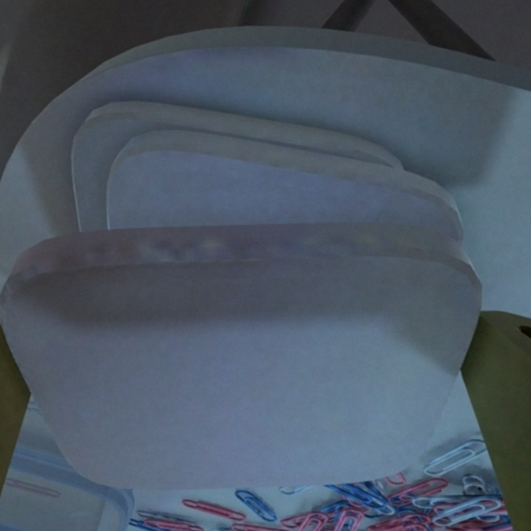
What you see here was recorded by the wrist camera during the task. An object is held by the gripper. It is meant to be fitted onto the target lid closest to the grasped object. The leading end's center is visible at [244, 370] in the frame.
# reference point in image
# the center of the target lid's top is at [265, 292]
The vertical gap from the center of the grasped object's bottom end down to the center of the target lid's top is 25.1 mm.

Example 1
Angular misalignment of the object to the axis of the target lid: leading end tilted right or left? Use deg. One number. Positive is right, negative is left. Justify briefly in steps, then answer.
Leading end at [244, 370]
10 mm back along its center line: [245, 421]
If it were straight, that would be at [235, 421]
The difference has a component of 9.7 px right
At about 5.48 px/mm, that's 9.7 / 5.48 = 1.8 mm
Its back end leans asin(1.8 / 10) = 10° that way, so its leading end points left
Answer: -10
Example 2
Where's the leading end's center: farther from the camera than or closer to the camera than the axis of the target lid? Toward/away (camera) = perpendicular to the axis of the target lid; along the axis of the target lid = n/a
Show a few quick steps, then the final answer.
Leading end at [244, 370], target lid at [265, 292]
Gap along the axis ≈ 25.1 mm
Pushed straight on, it lands at [261, 272]
Its miss has a component of 18.0 px closer to the camera
Scale that way ≈ 2.7 px/mm
Offset = 18.0 / 2.7 = 6.7 mm
Answer: closer
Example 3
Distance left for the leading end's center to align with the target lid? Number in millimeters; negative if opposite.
-1.7
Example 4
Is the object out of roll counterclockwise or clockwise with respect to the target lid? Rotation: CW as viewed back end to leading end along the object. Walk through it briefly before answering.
Across its leading end, its midline runs from [42, 376] to [444, 364]
Matched to the target lid, that would run from [37, 362] to [438, 377]
So it's rolled about 7° counterclockwise
Answer: counterclockwise
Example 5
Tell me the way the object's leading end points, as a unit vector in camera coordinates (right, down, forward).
[-0.02, -0.58, 0.81]
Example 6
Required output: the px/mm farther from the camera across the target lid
2.6
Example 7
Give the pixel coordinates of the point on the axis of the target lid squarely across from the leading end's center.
[249, 389]
